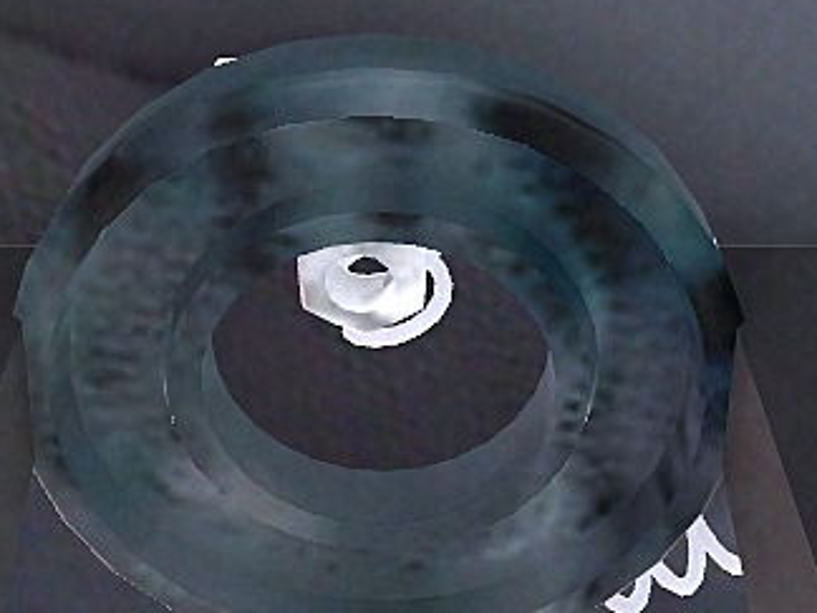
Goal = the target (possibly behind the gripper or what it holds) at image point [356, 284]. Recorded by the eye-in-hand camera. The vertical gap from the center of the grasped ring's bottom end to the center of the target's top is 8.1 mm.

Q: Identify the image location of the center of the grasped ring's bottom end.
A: (380, 339)

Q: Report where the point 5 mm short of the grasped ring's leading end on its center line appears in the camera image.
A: (378, 389)

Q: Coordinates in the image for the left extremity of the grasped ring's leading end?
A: (30, 297)

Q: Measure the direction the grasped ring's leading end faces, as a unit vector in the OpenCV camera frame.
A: [0.00, -0.39, 0.92]

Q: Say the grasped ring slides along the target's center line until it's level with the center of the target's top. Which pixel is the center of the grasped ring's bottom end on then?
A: (391, 265)

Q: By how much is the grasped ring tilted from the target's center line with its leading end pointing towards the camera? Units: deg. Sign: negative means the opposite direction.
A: -1

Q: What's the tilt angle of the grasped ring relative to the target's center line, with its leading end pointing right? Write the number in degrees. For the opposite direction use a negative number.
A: -4

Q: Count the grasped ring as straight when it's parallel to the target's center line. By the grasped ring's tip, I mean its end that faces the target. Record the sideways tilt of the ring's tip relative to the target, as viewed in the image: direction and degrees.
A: Left, 4°

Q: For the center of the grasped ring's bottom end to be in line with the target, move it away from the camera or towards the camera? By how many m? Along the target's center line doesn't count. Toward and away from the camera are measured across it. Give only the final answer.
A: 0.0021 m away

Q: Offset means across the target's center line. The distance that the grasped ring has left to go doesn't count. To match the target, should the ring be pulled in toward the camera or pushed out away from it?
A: Pushed out
